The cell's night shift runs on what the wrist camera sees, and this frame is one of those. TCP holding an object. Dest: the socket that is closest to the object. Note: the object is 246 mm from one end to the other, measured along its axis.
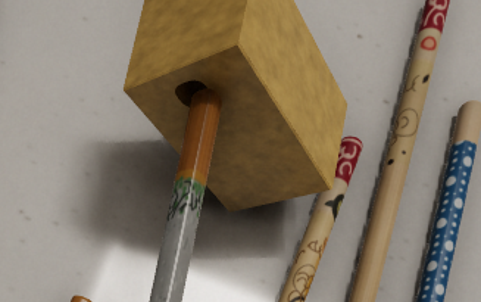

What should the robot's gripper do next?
Shift the object 3.5 mm left. Then slide it straight in.
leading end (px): [207, 97]
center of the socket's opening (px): [193, 94]
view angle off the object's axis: 52°
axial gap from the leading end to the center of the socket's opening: 0.5 mm
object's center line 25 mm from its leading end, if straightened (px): [187, 192]
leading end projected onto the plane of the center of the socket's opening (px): [208, 95]
